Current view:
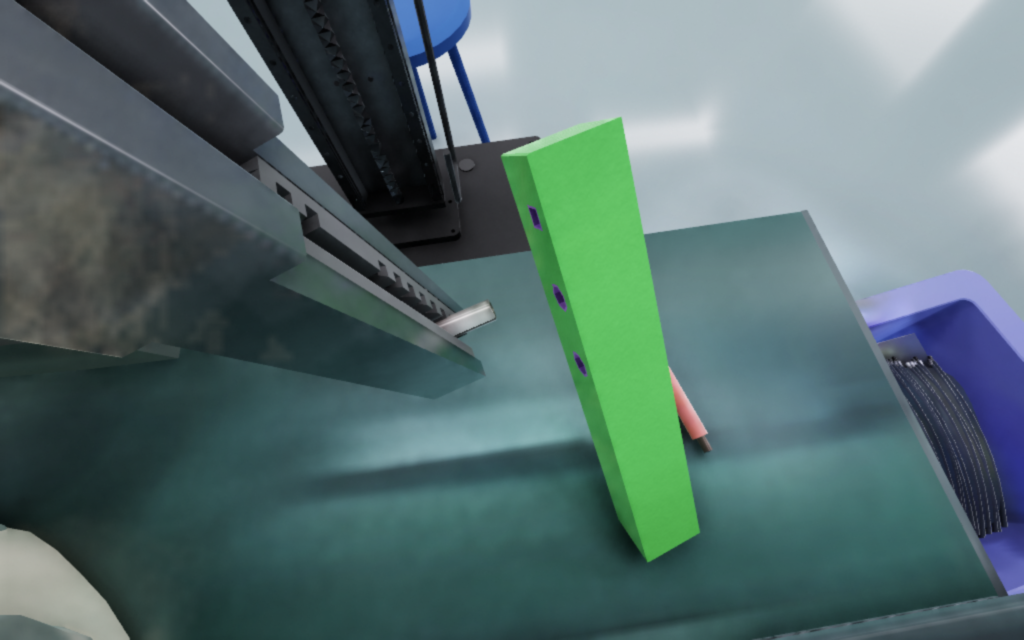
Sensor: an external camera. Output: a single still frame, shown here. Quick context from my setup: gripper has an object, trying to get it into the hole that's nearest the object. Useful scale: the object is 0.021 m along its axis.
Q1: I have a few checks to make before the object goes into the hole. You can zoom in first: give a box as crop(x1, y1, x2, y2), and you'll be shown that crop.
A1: crop(430, 180, 610, 360)
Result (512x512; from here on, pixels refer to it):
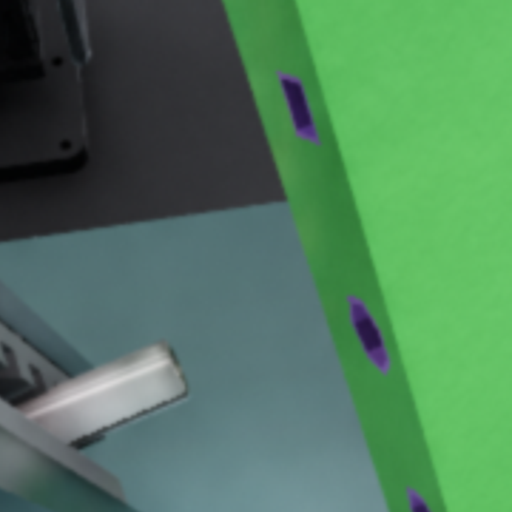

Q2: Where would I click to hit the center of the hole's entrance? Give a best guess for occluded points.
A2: (368, 334)

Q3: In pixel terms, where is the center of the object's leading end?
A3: (178, 367)

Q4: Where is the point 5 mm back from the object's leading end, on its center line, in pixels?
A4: (110, 396)

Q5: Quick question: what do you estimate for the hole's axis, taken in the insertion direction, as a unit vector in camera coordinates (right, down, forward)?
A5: [0.90, -0.41, 0.14]

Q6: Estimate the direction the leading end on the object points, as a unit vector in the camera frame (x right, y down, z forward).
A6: [0.92, -0.39, -0.06]

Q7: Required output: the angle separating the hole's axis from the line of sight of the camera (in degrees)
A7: 75°

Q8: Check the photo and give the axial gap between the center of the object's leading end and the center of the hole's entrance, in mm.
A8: 13.2 mm

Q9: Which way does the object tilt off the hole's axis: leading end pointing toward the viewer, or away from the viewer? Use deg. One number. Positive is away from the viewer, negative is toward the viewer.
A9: -11

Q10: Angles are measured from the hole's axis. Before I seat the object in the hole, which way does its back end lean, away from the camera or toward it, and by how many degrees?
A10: Away from the camera, by 11 degrees.

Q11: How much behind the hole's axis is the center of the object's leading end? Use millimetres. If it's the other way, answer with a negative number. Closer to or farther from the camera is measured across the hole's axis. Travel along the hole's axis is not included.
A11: -1.0

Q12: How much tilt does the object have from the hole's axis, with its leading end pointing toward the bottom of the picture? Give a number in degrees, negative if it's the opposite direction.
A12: 1

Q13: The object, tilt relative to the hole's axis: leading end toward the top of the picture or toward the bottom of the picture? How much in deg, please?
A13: Down, 1°

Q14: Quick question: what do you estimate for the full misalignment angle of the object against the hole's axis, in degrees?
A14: 11°
